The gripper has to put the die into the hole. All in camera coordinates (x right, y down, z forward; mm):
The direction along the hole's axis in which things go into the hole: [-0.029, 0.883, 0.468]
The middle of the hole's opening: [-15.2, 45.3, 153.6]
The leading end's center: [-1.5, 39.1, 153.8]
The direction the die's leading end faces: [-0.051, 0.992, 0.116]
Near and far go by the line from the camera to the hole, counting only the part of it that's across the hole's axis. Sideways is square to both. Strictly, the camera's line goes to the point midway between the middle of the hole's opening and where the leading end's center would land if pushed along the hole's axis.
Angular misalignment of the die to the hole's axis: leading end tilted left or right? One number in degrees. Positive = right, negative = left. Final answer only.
-2

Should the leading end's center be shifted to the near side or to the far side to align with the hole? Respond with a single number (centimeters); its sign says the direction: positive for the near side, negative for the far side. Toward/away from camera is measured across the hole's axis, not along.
0.25

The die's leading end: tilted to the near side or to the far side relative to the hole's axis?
Near side

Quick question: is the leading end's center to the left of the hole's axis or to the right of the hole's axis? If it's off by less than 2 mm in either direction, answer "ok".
Right
